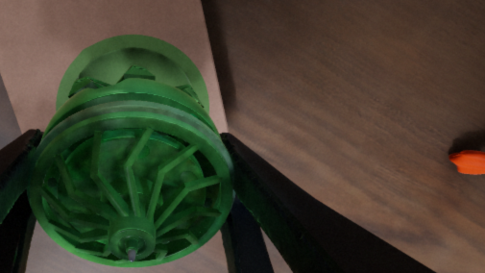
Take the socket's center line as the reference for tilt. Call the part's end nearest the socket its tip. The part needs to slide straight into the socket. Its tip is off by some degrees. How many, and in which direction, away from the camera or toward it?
12 degrees, toward the camera.
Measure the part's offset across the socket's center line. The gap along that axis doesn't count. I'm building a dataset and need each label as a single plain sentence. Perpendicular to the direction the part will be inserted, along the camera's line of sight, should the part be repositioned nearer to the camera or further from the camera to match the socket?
It should be repositioned further from the camera.
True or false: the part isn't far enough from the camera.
True
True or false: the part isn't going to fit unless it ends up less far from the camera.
False
